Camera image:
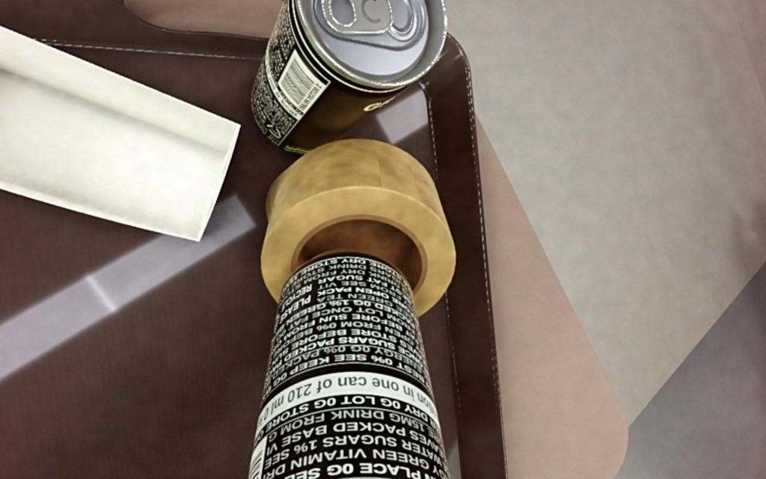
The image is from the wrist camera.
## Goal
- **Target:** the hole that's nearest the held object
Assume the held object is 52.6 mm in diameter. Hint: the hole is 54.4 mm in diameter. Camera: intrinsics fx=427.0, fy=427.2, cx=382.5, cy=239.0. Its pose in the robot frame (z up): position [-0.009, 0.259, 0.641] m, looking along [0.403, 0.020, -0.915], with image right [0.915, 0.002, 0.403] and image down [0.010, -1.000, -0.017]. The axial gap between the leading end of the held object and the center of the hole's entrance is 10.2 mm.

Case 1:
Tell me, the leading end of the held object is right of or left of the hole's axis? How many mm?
5.7 mm left
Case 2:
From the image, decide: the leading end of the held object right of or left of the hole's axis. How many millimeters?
5.7 mm left
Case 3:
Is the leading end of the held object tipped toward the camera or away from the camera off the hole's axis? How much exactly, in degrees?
2 degrees away
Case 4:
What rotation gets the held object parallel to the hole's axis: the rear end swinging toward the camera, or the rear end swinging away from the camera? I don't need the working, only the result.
Away
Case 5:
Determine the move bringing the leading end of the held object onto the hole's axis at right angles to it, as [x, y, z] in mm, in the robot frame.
[5.2, 0.8, 2.4]
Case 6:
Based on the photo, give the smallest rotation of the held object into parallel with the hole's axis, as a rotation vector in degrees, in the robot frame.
[2, 0, 1]
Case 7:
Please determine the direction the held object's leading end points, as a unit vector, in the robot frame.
[0.25, 0.59, -0.77]
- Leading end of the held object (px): (346,289)
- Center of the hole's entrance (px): (360,270)
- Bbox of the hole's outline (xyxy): [296, 219, 422, 314]
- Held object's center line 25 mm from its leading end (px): (347,334)
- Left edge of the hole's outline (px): (296,272)
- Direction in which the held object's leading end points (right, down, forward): [-0.08, -0.57, 0.82]
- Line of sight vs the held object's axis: 41 degrees
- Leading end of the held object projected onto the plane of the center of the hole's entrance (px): (346,272)
